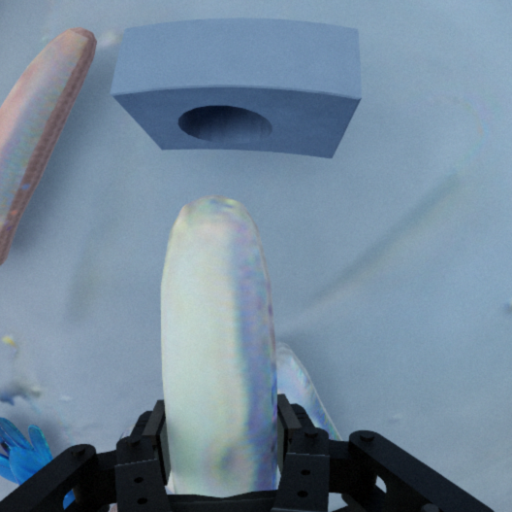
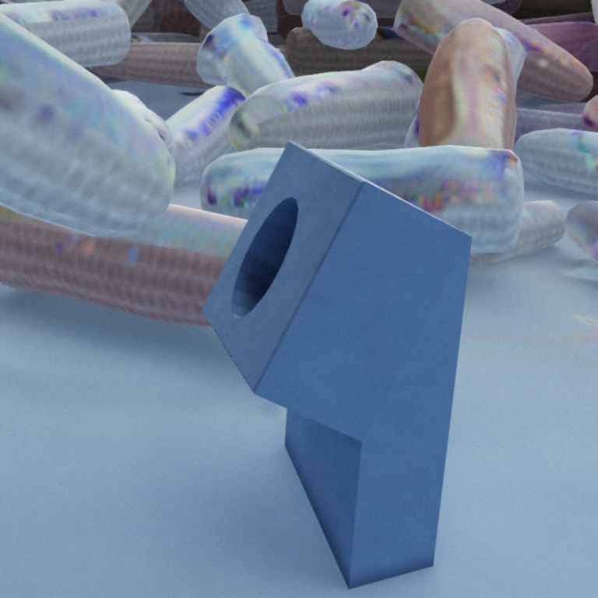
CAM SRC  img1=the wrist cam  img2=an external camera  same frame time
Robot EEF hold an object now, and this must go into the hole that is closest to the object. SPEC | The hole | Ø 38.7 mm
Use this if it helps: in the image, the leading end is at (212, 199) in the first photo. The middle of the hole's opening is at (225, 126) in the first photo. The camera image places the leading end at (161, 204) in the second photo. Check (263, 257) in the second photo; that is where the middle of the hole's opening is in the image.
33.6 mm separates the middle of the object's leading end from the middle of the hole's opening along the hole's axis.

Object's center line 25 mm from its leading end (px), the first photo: (215, 259)
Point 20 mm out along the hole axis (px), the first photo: (221, 169)
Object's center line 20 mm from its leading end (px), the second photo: (102, 170)
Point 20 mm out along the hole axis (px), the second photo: (203, 228)
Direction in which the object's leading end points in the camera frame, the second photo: [0.77, 0.44, 0.45]
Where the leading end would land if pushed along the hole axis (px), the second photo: (263, 253)
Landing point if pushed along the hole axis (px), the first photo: (219, 125)
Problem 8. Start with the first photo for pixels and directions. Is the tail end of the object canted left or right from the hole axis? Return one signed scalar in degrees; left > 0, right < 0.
-7
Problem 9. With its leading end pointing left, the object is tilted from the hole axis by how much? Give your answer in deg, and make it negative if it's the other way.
7
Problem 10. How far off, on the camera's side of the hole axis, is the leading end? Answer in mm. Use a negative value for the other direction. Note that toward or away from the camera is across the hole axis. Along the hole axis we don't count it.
0
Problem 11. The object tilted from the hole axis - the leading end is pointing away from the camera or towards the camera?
Away
